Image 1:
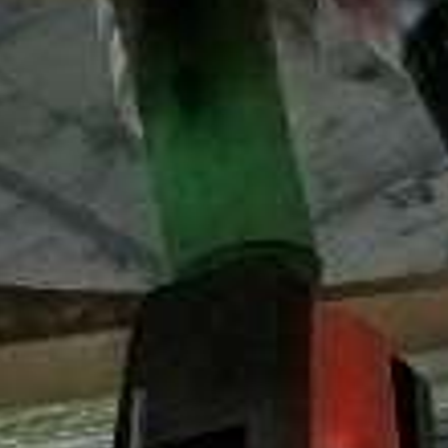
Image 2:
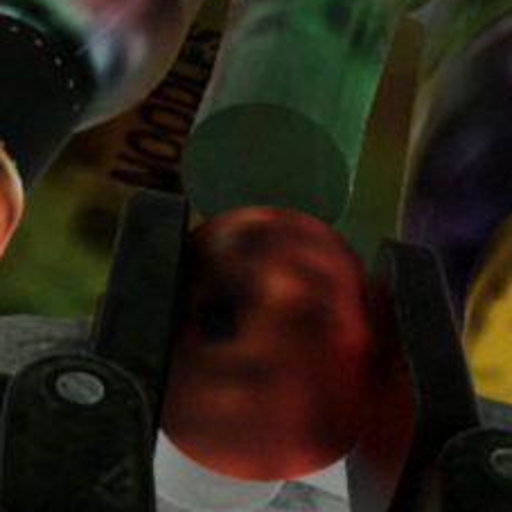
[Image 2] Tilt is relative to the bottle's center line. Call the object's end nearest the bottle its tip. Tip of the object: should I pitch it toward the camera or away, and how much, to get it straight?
Toward, 7°
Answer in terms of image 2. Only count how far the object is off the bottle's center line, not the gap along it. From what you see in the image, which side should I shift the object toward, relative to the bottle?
The left
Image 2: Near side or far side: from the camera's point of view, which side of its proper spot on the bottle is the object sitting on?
Far side
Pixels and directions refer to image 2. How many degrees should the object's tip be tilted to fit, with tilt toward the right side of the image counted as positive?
7°
